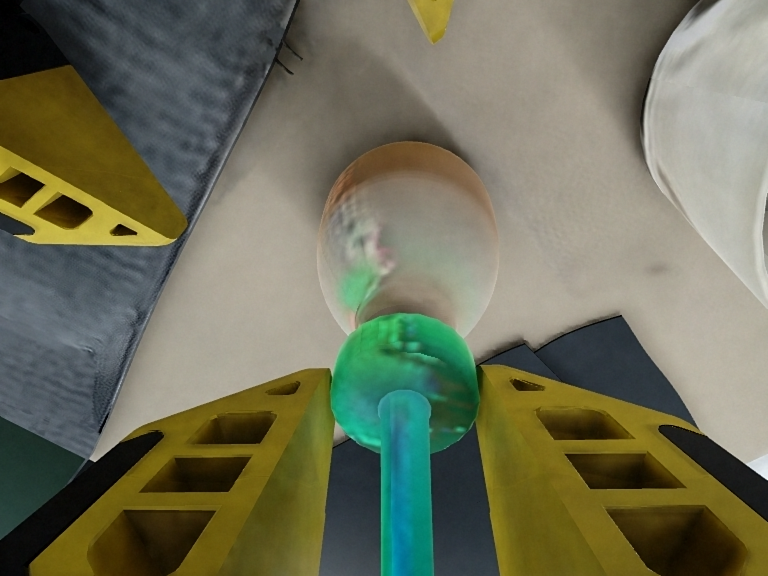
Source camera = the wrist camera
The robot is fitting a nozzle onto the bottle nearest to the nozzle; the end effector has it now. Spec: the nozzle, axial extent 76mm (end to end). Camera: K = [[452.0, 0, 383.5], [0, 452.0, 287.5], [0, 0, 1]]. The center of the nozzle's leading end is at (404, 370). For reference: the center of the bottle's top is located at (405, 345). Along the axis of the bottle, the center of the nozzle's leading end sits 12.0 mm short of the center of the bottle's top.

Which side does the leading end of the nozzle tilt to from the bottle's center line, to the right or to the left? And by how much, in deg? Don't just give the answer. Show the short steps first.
Leading end at (404, 370)
30 mm back along its center line: (404, 480)
If it were straight, that would be at (402, 483)
The difference has a component of 2.0 px to the right
At about 5.81 px/mm, that's 2.0 / 5.81 = 0.3 mm
Its back end leans asin(0.3 / 30) = 1° that way, so its leading end points to the left
=> 1° left

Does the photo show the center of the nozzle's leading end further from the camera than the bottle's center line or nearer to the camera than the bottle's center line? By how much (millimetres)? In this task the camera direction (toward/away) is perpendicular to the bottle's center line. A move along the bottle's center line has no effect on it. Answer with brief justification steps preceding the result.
Leading end at (404, 370), bottle at (405, 345)
Gap along the axis ≈ 12.0 mm
Pushed straight on, it lands at (405, 339)
Its miss has a component of 5.2 px nearer to the camera
Scale that way ≈ 3.19 px/mm
Offset = 5.2 / 3.19 = 1.6 mm
=> 1.6 mm nearer

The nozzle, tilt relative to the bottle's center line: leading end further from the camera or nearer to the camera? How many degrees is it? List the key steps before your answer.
Leading end at (404, 370)
30 mm back along its center line: (404, 480)
If it were straight, that would be at (402, 483)
The difference has a component of 2.8 px nearer to the camera
At about 3.84 px/mm, that's 2.8 / 3.84 = 0.7 mm
Its back end leans asin(0.7 / 30) = 1° that way, so its leading end points further from the camera
=> 1° further

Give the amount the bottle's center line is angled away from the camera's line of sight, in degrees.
37

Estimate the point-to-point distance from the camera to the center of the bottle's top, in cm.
11.6 cm

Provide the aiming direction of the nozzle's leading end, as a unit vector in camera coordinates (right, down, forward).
[0.04, -0.47, 0.88]

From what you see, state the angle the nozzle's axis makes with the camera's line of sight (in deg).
38
